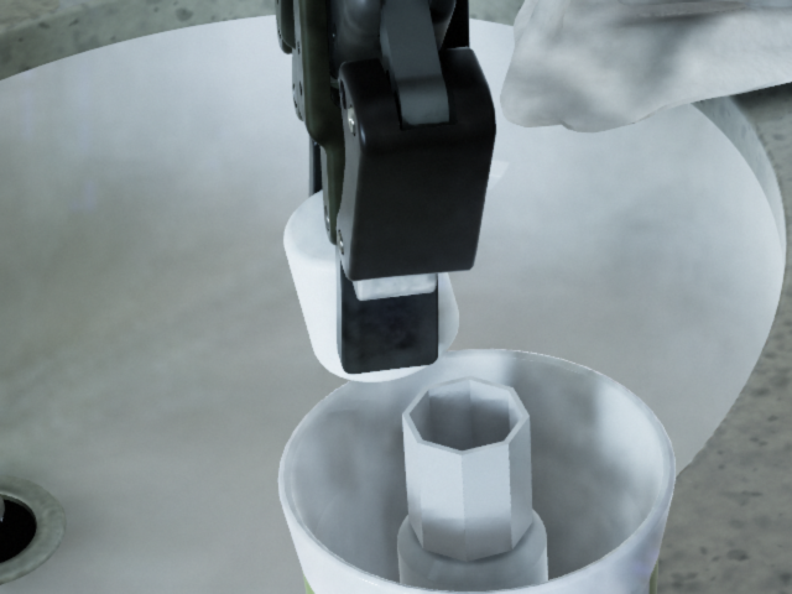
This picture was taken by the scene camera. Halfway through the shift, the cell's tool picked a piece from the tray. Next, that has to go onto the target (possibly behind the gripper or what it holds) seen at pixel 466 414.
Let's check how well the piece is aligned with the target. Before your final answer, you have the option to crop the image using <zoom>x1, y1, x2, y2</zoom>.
<zoom>200, 150, 630, 580</zoom>
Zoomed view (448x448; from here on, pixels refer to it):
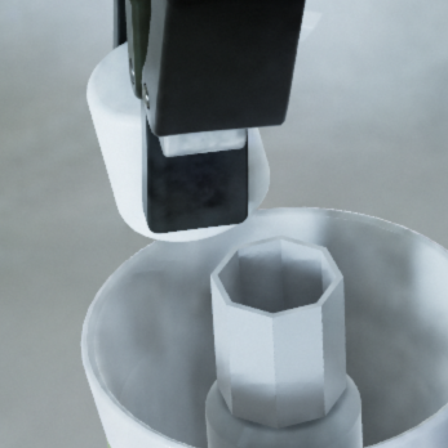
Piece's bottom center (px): [195, 194]
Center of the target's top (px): [277, 275]
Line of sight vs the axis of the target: 52°
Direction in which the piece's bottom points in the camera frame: [0.21, 0.76, 0.61]
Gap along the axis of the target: 15 mm
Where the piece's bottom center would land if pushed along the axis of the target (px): [198, 246]
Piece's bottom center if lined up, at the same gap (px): [274, 223]
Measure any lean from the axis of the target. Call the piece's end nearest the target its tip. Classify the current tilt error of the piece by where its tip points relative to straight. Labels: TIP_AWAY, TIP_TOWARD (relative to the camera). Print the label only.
TIP_AWAY
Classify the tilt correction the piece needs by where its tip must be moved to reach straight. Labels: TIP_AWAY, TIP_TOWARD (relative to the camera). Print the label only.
TIP_TOWARD
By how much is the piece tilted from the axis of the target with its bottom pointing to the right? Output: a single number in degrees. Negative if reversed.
9
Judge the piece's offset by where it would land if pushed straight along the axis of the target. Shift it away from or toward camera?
Toward
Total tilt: 9°
